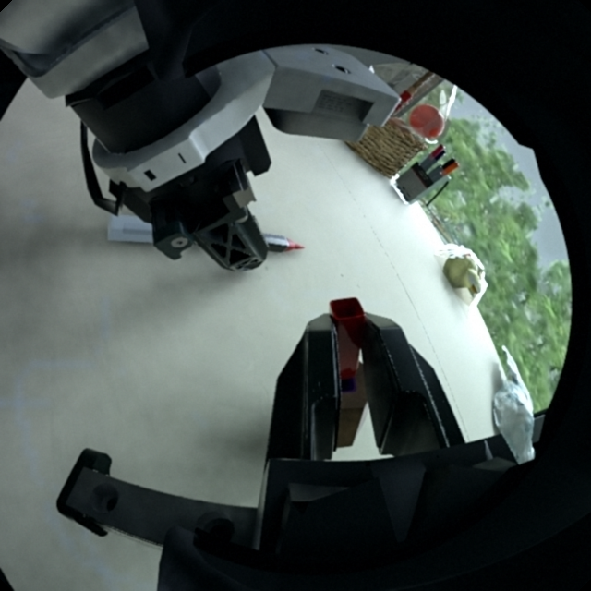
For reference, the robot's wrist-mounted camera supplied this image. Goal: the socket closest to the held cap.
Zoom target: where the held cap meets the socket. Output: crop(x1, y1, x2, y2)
crop(280, 290, 400, 410)
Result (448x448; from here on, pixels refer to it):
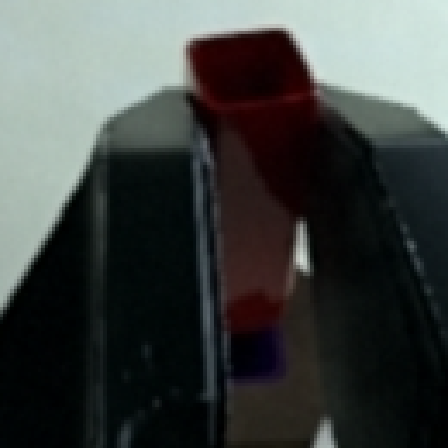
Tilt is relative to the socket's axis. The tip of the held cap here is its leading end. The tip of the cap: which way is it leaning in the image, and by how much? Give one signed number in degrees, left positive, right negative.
-2°
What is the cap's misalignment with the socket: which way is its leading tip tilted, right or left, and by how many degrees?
Right, 2 degrees
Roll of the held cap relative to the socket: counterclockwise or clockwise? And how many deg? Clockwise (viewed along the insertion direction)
Counterclockwise, 7°
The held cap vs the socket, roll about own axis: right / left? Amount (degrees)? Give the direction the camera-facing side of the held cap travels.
Right, 7°
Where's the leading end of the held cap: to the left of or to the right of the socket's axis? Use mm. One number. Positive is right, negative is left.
0.6
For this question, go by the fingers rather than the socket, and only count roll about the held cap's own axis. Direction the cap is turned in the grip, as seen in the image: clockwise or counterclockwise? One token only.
counterclockwise
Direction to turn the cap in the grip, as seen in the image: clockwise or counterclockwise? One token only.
clockwise
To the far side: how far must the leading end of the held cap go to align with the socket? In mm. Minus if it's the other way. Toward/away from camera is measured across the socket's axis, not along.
0.2
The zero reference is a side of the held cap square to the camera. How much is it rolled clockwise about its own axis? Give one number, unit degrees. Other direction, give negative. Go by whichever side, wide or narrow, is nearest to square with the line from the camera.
-18
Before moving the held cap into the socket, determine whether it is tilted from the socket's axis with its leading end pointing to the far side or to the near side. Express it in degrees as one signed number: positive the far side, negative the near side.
4
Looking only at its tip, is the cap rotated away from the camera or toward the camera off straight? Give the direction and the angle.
Away from the camera, 4°
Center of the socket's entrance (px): [221, 336]
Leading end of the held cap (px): [232, 301]
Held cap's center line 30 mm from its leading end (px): [247, 107]
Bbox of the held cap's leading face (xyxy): [180, 261, 285, 343]
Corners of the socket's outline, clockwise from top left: [166, 299], [266, 295], [280, 375], [173, 379]
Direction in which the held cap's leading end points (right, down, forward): [0.06, 0.80, 0.60]
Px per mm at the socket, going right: 8.4
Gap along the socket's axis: 6.7 mm
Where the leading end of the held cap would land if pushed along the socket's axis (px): [226, 338]
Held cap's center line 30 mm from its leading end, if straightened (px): [260, 94]
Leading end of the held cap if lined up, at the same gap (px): [227, 300]
